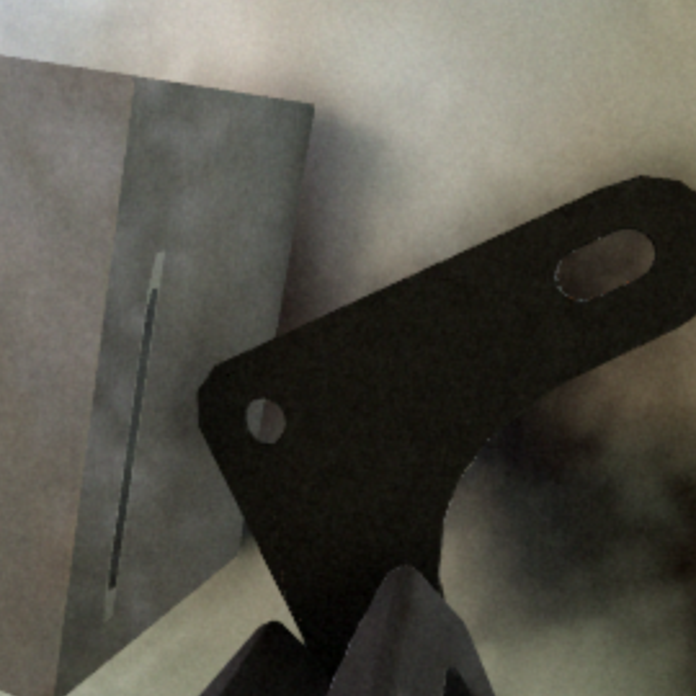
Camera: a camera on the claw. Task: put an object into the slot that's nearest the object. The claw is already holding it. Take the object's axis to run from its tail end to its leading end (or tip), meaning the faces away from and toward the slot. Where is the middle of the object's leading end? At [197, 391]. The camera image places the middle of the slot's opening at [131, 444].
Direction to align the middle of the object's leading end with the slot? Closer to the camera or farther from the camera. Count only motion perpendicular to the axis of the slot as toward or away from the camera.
Closer
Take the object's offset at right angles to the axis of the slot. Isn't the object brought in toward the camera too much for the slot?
No
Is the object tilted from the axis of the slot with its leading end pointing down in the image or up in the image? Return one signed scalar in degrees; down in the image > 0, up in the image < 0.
-7.5
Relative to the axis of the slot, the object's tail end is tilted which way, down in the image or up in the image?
Down
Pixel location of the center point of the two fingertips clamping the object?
[359, 623]
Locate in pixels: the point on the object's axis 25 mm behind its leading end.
[350, 457]
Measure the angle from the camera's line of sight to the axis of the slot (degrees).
65.3
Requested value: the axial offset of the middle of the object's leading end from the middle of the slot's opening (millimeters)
5.1
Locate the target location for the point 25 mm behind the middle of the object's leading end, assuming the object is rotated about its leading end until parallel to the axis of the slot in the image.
[358, 435]
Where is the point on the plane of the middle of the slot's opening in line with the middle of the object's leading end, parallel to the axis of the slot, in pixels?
[167, 382]
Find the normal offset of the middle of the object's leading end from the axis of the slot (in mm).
11.8
